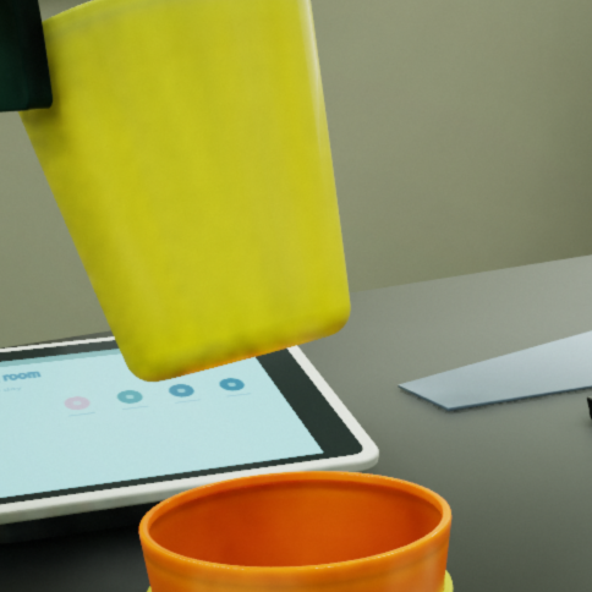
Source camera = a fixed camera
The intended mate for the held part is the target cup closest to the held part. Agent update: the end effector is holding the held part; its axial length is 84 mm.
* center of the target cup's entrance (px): (295, 514)
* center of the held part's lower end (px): (245, 358)
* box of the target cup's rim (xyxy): [147, 473, 441, 566]
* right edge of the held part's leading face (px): (345, 331)
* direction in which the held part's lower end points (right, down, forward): [0.26, 0.96, 0.06]
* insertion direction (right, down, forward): [0.04, 0.96, 0.26]
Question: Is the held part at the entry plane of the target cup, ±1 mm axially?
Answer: no
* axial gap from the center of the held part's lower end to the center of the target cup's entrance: 38.3 mm
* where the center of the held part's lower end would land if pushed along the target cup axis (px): (253, 505)
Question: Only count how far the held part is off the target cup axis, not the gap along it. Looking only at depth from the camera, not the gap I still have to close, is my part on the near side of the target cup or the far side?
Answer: It's on the far side.
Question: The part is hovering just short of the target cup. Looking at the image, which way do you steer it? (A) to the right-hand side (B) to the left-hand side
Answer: A
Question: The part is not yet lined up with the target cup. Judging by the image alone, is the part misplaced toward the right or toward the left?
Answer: Toward the left
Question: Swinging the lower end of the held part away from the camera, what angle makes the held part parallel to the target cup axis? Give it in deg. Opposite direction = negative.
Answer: +12
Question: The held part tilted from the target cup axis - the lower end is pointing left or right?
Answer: right
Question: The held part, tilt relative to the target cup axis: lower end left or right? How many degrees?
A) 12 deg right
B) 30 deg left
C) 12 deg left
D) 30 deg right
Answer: A
